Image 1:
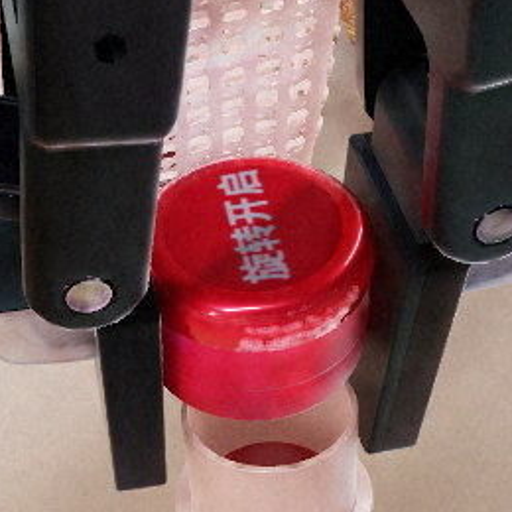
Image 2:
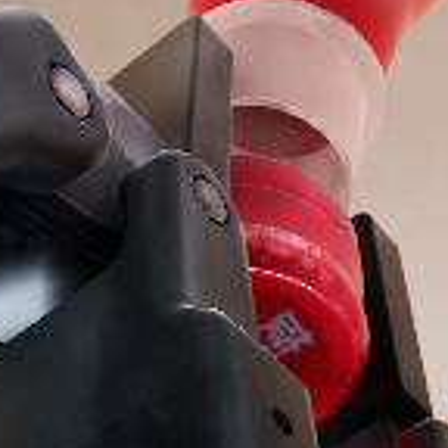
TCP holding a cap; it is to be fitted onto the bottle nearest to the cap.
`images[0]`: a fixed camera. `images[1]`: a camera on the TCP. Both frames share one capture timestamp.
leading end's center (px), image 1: (251, 333)
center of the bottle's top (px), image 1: (268, 405)
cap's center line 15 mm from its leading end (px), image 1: (251, 251)
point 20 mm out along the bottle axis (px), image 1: (264, 286)
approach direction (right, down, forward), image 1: [0.11, 0.75, 0.65]
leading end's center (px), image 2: (235, 257)
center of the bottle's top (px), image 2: (255, 179)
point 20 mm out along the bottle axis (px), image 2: (228, 294)
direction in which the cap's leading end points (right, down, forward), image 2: [-0.03, -0.55, 0.84]
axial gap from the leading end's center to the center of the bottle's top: 11.3 mm
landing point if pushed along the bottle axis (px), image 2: (250, 195)
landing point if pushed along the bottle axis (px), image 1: (254, 397)
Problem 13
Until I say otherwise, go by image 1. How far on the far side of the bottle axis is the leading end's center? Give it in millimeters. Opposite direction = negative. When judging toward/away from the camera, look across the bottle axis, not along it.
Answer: +1.8
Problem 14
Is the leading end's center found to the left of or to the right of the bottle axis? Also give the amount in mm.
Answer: left, 1.9 mm
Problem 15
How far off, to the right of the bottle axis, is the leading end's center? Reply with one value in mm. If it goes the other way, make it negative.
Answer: -1.9
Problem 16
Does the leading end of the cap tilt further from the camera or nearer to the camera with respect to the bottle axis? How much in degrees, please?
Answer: further, 11 degrees
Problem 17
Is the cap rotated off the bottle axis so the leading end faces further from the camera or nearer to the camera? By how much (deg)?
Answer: further, 11 degrees
